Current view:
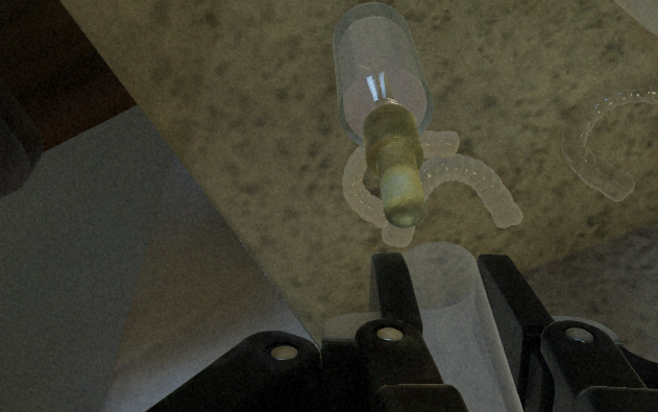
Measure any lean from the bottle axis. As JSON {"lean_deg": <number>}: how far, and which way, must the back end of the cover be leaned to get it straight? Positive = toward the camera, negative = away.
{"lean_deg": -2.0}

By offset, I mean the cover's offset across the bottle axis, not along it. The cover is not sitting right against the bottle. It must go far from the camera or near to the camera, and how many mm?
Far from the camera, by 3.6 mm.

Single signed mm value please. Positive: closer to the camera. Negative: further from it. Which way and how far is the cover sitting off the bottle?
3.6

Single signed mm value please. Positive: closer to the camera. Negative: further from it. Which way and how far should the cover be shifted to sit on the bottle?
-3.6

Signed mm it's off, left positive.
-3.7 mm

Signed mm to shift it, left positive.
3.7 mm

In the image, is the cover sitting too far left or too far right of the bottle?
Right
